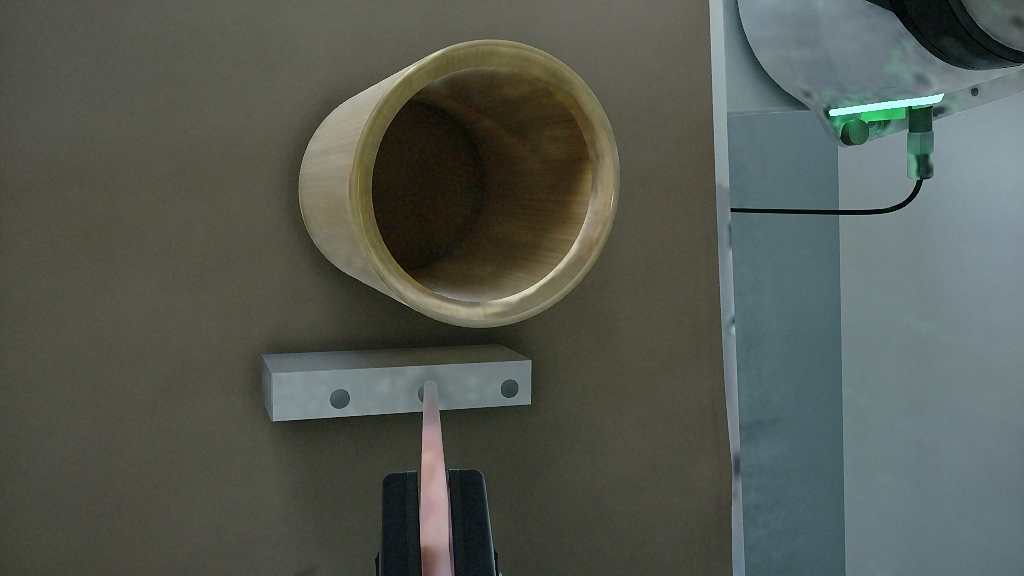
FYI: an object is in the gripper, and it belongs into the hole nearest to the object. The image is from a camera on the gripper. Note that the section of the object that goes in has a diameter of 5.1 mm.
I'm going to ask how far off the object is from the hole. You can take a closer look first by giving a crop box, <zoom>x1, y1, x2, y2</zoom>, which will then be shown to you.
<zoom>390, 320, 490, 420</zoom>
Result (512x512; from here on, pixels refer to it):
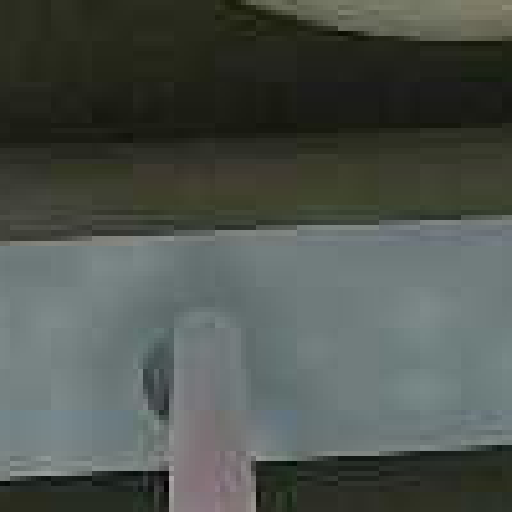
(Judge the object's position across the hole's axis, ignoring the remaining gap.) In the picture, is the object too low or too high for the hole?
It's too high in the picture.
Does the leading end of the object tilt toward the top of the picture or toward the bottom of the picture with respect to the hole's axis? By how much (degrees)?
down, 1°
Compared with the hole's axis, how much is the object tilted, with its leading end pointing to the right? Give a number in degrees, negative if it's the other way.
14
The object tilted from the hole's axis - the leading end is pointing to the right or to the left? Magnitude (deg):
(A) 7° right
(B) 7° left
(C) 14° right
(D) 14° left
C
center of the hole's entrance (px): (190, 377)
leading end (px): (205, 337)
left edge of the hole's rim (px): (141, 380)
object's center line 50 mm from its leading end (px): (211, 478)
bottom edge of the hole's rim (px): (191, 427)
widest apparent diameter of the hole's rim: 102 px
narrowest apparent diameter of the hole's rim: 96 px
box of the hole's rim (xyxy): [141, 327, 239, 427]
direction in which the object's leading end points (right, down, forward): [-0.09, -0.08, 0.99]
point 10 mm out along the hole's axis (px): (224, 404)
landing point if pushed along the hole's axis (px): (196, 329)
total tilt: 14°
